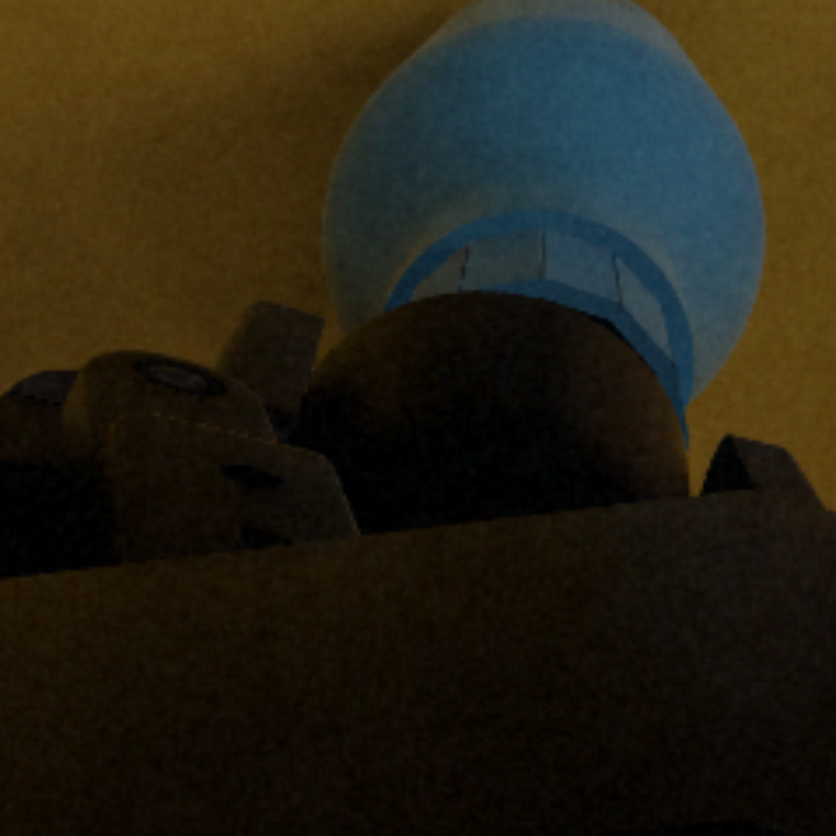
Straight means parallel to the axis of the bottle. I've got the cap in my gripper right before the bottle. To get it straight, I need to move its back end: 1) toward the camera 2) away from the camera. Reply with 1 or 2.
1
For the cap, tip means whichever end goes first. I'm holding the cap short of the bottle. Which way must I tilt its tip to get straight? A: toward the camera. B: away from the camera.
B
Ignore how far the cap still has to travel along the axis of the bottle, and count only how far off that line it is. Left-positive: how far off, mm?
4.1 mm
